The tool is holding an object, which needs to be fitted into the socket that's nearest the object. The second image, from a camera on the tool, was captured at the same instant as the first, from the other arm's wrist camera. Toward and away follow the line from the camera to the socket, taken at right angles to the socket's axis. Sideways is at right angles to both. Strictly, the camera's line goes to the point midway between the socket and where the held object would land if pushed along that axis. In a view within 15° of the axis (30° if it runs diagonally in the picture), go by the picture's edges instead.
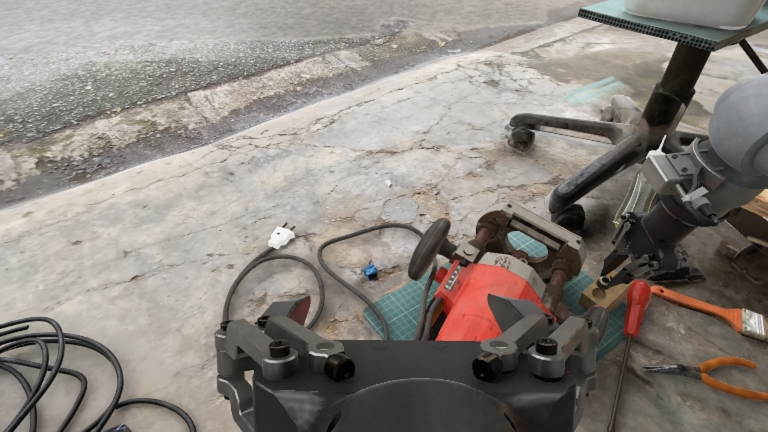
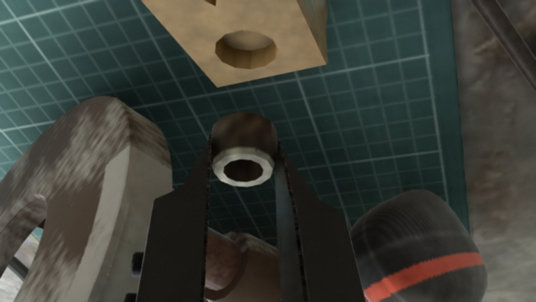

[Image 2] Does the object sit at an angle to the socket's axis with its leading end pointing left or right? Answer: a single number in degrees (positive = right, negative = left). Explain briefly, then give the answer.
Leading end at (244,133)
10 mm back along its center line: (243,162)
If it were straight, that would be at (243,165)
The difference has a component of 0.2 px right
At about 3.62 px/mm, that's 0.2 / 3.62 = 0.1 mm
Its back end leans asin(0.1 / 10) = 1° that way, so its leading end points left
So: -1

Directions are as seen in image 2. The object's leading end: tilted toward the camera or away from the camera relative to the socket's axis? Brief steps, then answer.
If it were straight, the object would be seen about 63° from end-on
It's seen about 51° from end-on
Its back end leans 63 - 51 = 12° toward the camera, so its leading end points away from the camera
So: Away

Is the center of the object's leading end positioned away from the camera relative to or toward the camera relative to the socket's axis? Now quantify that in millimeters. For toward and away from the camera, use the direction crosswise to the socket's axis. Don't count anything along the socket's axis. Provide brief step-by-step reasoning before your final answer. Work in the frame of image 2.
Image 2: leading end at (244,133), socket at (246,50)
Image 1: leading end at (602,284), socket at (599,293)
Let g be the gap along the axis, d the offset away from image 2's camera, and s the offset to the right in image 2
s ≈ 0.1 mm
In image 2 it looks 23.3 mm out along the axis: 0.8 g + 0.6 d = 23.3
In image 1 it looks 14.9 mm out along the axis: 0.43 g - 0.56 d - 0.71 s = 14.9
Solving: g = 31.2 mm, d = -2.8 mm
So: Toward, 2.8 mm
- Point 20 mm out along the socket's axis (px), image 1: (600,288)
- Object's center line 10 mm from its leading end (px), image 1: (604,281)
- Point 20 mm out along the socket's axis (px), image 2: (244,105)
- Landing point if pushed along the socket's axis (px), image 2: (246,45)
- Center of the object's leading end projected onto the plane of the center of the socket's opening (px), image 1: (600,293)
